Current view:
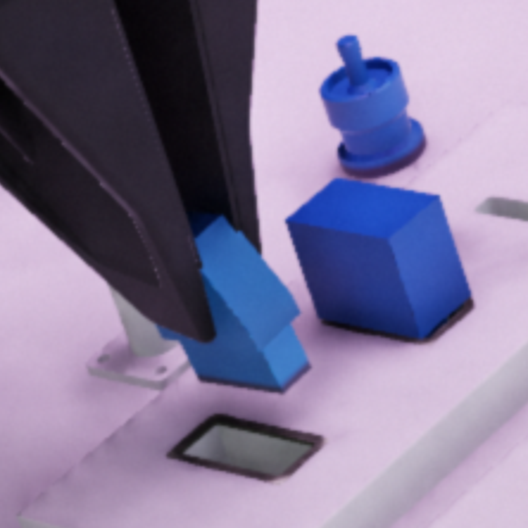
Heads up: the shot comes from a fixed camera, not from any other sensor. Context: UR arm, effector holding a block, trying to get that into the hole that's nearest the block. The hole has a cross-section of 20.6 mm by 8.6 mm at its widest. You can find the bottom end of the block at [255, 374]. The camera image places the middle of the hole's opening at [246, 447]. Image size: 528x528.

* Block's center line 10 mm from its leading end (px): [227, 319]
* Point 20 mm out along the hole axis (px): [204, 332]
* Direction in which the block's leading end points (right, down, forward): [0.42, 0.80, 0.43]
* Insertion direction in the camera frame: [0.32, 0.82, 0.47]
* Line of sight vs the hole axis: 60°
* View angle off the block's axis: 63°
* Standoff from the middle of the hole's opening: 0.52 cm
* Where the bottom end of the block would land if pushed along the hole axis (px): [265, 403]
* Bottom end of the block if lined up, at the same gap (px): [235, 418]
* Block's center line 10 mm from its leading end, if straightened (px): [234, 317]

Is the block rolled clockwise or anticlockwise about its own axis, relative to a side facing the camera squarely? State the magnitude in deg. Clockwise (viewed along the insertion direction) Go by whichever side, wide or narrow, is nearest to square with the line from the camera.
33° anticlockwise

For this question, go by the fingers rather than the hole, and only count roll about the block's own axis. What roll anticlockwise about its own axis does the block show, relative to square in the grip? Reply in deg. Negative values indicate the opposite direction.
-1

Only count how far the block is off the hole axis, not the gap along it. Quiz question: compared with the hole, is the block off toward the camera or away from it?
Away from it

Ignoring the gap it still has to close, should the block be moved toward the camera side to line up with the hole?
Yes

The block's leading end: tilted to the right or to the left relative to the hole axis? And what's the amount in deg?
6° right

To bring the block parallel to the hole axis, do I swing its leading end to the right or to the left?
Left

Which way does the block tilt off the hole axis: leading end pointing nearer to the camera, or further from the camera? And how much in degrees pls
2° nearer

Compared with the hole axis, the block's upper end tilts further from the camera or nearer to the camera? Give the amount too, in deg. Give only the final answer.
2° further
